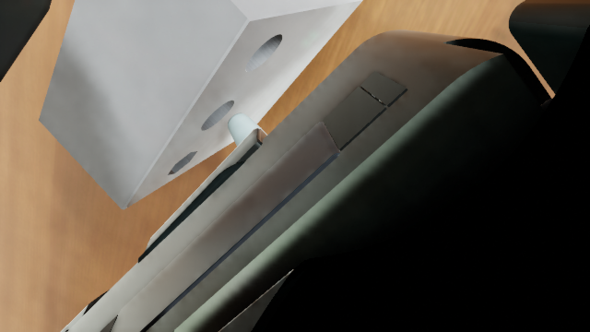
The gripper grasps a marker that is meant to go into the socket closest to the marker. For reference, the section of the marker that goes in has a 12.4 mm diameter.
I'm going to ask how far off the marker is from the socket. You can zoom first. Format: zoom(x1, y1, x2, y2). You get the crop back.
zoom(170, 60, 270, 160)
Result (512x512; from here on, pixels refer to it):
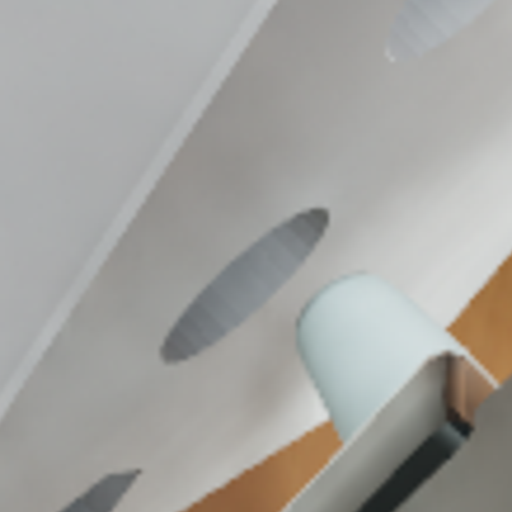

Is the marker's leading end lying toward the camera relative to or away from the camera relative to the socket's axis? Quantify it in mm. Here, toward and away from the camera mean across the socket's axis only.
Away, 4 mm

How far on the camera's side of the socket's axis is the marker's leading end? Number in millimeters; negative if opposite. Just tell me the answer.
-4

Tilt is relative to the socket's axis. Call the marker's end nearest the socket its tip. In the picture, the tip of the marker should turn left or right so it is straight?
left

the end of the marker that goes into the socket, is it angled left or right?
right

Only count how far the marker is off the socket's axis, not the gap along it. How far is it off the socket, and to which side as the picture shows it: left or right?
4 mm to the right

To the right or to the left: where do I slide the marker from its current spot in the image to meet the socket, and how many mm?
To the left, 4 mm

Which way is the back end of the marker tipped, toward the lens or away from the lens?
Toward the lens

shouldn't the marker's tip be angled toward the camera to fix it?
yes

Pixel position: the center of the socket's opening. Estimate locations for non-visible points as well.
[246, 286]

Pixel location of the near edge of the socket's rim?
[226, 266]

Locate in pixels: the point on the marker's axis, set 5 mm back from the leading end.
[372, 354]

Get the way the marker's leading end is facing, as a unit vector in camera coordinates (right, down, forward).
[-0.59, -0.74, 0.33]

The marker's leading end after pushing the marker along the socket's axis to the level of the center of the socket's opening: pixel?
[293, 259]

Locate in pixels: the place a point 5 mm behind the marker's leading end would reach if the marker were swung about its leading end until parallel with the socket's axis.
[383, 356]
